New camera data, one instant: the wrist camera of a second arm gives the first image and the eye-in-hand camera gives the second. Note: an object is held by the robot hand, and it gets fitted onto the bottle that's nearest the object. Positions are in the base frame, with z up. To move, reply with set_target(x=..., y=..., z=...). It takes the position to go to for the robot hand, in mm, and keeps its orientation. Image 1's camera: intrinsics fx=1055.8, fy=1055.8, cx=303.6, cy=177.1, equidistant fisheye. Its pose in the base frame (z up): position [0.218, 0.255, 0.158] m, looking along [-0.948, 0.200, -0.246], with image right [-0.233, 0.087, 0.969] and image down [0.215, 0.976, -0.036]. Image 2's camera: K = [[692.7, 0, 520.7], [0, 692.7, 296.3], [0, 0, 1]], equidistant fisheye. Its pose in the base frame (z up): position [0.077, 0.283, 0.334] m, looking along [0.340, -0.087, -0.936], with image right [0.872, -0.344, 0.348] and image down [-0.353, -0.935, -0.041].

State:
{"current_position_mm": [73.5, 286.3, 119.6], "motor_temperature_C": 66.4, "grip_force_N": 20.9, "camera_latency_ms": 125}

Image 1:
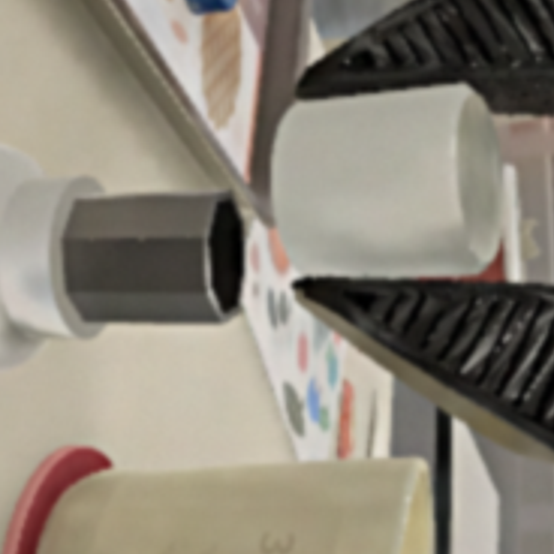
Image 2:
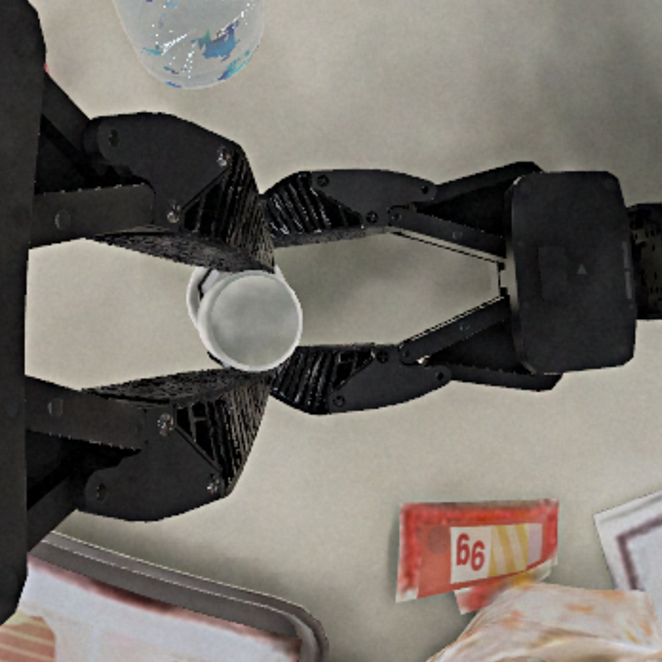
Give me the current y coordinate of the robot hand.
286.3
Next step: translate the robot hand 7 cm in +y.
set_target(x=73.5, y=356.3, z=119.6)
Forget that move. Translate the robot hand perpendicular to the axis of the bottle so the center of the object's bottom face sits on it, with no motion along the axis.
set_target(x=72.7, y=296.4, z=119.6)
